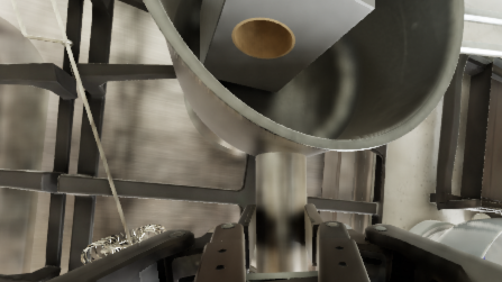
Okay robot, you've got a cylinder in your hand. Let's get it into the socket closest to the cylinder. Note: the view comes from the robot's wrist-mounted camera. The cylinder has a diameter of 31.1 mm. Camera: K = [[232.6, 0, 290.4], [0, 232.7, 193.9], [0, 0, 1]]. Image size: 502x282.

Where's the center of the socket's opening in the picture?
[264, 40]
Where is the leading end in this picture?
[280, 157]
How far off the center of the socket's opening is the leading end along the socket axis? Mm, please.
65 mm
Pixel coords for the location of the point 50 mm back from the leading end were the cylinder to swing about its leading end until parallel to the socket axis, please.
[280, 238]
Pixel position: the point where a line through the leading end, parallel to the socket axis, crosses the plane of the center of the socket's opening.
[281, 51]
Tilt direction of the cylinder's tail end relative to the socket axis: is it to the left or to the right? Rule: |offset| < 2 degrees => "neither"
neither
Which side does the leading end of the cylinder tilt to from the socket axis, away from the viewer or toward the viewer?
Away
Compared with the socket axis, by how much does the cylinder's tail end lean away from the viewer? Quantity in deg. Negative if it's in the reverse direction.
-3
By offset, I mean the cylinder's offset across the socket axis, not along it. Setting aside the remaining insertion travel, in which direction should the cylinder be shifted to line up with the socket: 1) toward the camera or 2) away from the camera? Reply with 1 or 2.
1
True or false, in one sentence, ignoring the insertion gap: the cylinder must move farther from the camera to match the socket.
False, it must not move farther from the camera.
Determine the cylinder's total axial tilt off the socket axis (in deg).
3 degrees
